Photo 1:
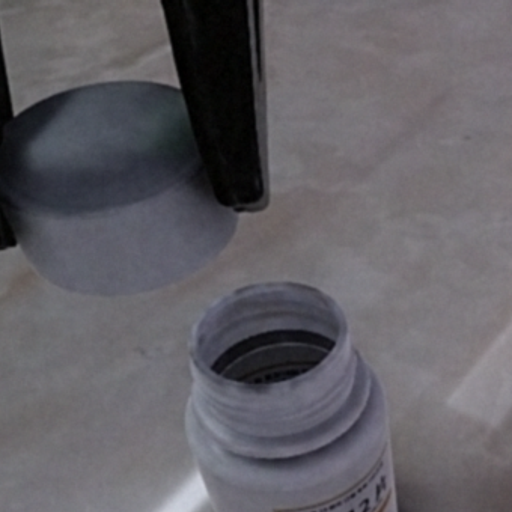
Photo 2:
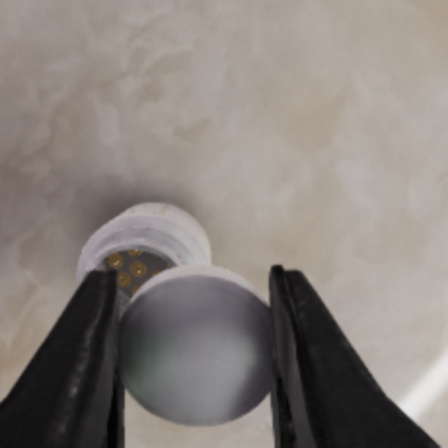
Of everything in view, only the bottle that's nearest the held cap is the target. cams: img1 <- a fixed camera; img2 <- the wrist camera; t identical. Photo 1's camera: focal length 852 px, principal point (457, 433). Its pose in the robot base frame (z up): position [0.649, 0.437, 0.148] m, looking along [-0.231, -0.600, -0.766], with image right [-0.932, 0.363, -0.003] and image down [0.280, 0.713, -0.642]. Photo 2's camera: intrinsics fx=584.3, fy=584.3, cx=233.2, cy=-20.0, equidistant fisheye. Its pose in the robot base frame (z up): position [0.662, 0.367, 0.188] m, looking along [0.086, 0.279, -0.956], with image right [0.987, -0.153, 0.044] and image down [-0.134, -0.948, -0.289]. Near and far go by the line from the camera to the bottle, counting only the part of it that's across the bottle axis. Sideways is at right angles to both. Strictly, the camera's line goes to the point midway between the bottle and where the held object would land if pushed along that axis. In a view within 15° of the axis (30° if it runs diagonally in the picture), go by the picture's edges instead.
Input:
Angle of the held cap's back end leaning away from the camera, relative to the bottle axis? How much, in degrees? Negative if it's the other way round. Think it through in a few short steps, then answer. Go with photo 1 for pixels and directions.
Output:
If it were straight, the held cap would be seen about 56° from end-on
It's seen about 54° from end-on
Its back end leans 56 - 54 = 2° nearer to the camera, so its leading end points further from the camera
Answer: -2
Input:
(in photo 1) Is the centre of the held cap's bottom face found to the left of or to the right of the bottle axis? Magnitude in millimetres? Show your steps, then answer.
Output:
Leading end at (134, 223), bottle at (268, 331)
Gap along the axis ≈ 20.7 mm
Pushed straight on, it lands at (173, 335)
Its miss has a component of 91.8 px to the left
Scale that way ≈ 6.66 px/mm
Offset = 91.8 / 6.66 = 13.8 mm
Answer: left, 13.8 mm
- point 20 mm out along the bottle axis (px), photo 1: (242, 224)
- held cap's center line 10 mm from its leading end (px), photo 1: (109, 160)
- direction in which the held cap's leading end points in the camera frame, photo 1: [0.00, 0.60, 0.80]
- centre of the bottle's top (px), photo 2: (134, 296)
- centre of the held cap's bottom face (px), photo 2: (198, 336)
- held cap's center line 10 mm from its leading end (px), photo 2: (198, 350)
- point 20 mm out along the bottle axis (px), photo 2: (122, 320)
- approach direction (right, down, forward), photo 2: [-0.04, 0.29, 0.96]
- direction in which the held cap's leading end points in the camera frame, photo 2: [-0.06, 0.34, 0.94]
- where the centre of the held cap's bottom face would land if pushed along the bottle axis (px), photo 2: (199, 308)
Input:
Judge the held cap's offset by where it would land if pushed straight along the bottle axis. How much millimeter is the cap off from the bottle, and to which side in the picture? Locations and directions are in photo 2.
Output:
14.5 mm to the right
